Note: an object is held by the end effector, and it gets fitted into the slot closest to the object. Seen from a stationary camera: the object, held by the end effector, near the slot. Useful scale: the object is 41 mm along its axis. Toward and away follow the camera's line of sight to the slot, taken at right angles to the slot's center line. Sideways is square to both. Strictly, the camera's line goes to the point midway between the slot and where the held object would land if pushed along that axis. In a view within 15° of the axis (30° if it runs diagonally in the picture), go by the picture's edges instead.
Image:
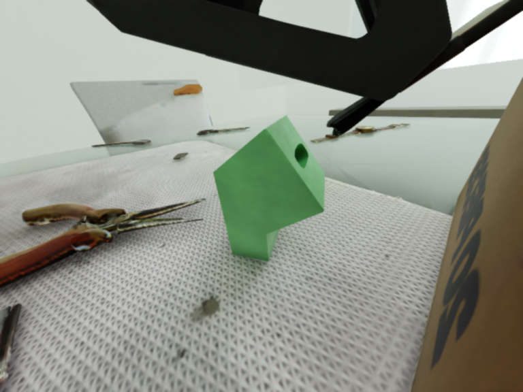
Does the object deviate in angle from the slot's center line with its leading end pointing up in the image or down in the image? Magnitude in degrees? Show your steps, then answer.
Leading end at [328, 130]
30 mm back along its center line: [441, 51]
If it were straight, that would be at [440, 56]
The difference has a component of 3.5 px up in the image
At about 4.07 px/mm, that's 3.5 / 4.07 = 0.9 mm
Its rear end leans asin(0.9 / 30) = 2° that way, so its leading end points down in the image
Final answer: 2° down
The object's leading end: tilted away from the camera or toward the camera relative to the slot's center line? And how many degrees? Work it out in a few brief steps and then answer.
Leading end at [328, 130]
30 mm back along its center line: [441, 51]
If it were straight, that would be at [440, 56]
The difference has a component of 3.5 px toward the camera
At about 2.27 px/mm, that's 3.5 / 2.27 = 1.5 mm
Its rear end leans asin(1.5 / 30) = 3° that way, so its leading end points away from the camera
Final answer: 3° away
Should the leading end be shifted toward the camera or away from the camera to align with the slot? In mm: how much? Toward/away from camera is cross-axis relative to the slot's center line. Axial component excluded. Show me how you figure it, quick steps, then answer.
Leading end at [328, 130], slot at [301, 154]
Gap along the axis ≈ 14.9 mm
Pushed straight in, it lands at [293, 153]
Its miss has a component of 7.1 px toward the camera
Scale that way ≈ 0.68 px/mm
Offset = 7.1 / 0.68 = 10.4 mm
Final answer: 10.4 mm away
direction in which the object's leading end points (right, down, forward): [-0.69, 0.42, 0.59]
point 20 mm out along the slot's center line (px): [346, 125]
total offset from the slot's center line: 10.8 mm
